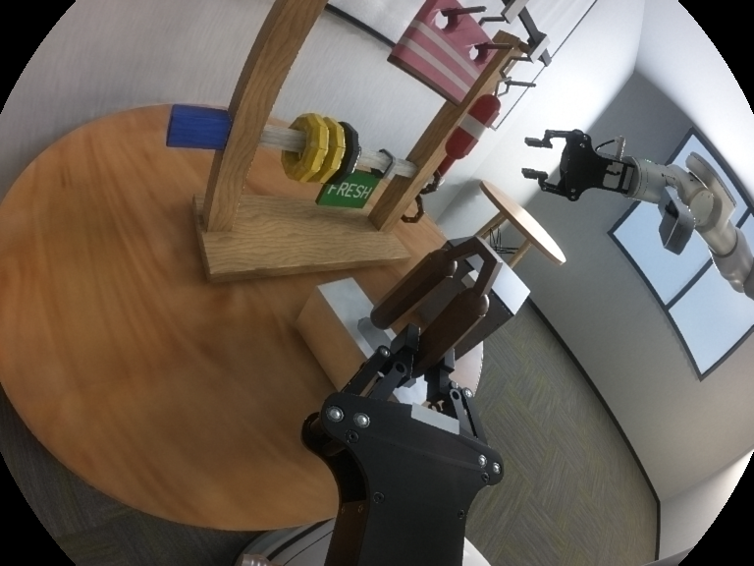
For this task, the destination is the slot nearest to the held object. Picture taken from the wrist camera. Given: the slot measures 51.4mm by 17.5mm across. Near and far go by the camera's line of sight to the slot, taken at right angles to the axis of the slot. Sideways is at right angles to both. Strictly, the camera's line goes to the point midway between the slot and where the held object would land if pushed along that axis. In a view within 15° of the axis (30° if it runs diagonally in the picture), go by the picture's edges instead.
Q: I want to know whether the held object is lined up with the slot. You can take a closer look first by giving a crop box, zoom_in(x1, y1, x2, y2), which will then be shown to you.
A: zoom_in(290, 190, 540, 440)
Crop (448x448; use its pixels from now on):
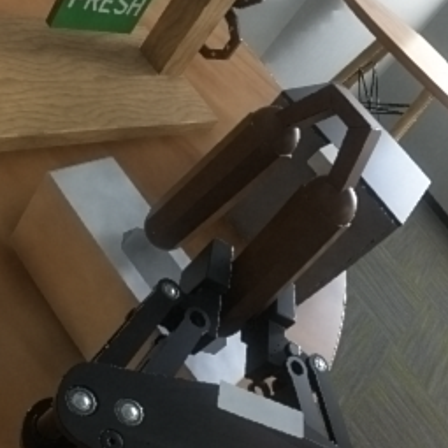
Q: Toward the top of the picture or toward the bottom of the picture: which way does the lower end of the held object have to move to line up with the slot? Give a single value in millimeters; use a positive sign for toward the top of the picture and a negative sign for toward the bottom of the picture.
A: 0
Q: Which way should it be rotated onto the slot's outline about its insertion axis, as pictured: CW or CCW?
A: CCW
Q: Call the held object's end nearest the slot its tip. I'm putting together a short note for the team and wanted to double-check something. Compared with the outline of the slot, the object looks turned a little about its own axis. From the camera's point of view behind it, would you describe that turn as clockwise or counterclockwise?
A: Clockwise
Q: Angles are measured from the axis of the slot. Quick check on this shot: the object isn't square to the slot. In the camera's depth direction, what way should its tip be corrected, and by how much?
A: Away from the camera, 6°
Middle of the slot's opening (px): (174, 289)
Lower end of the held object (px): (179, 282)
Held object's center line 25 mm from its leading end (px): (227, 237)
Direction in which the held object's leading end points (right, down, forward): [-0.55, 0.67, 0.50]
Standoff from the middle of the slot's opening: 4 mm
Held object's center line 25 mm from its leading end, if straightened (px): (223, 240)
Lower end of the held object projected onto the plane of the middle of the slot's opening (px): (173, 287)
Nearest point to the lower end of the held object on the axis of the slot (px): (180, 283)
